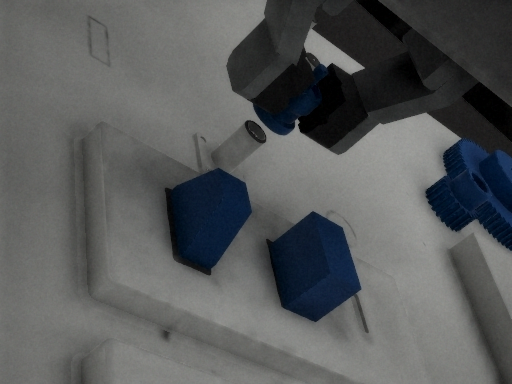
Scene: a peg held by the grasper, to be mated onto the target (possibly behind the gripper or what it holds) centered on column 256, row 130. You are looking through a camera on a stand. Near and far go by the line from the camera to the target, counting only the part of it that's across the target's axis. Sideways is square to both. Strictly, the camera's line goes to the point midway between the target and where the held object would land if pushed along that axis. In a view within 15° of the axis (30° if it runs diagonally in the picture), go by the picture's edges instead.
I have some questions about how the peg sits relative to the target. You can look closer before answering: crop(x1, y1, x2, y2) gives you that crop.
crop(240, 30, 370, 160)
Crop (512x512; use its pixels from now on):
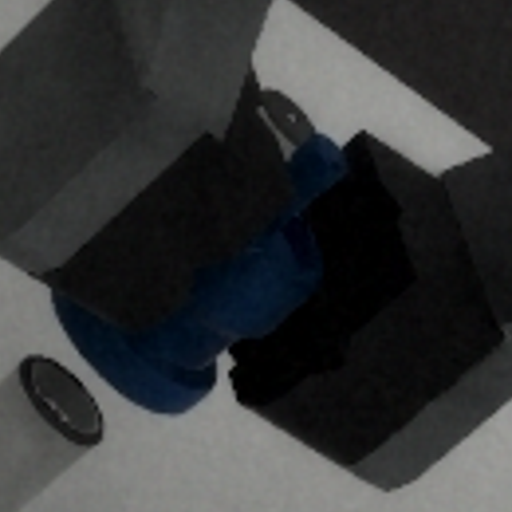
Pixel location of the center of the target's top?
(65, 397)
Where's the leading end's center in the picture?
(118, 342)
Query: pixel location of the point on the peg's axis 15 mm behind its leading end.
(260, 213)
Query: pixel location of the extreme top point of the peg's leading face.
(52, 268)
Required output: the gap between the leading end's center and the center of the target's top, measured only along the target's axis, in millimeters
4 mm
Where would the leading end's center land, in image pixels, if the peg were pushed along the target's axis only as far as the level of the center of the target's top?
(79, 376)
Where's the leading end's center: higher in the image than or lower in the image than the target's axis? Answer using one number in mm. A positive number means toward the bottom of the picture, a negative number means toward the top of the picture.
0
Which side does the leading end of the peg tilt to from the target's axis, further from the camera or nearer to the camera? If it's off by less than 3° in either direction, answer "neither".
neither
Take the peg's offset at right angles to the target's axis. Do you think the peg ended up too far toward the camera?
No
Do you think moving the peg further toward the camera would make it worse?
No
